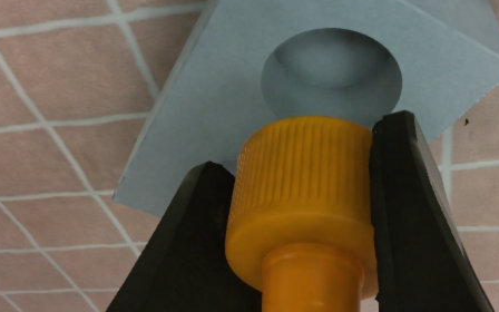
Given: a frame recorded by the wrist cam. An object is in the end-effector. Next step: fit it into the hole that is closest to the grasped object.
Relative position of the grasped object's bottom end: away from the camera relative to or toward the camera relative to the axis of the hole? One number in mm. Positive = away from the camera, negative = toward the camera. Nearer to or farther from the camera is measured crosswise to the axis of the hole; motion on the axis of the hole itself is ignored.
0.3
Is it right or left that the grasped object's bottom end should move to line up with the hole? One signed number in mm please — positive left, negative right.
-2.1
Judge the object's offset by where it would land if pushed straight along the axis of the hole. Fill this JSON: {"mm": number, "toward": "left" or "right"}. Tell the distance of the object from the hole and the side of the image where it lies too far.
{"mm": 2.1, "toward": "left"}
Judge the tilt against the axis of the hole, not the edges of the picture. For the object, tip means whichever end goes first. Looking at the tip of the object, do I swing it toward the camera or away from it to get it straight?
Away
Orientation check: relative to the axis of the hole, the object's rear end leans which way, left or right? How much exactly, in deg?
1° left
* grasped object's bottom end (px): [317, 170]
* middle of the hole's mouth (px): [330, 87]
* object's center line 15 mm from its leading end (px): [313, 240]
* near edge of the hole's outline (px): [333, 27]
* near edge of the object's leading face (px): [319, 113]
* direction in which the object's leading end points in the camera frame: [0.09, -0.67, 0.74]
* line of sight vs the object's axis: 51°
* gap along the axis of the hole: 24.9 mm
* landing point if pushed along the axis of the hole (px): [321, 88]
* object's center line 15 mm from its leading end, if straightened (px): [314, 238]
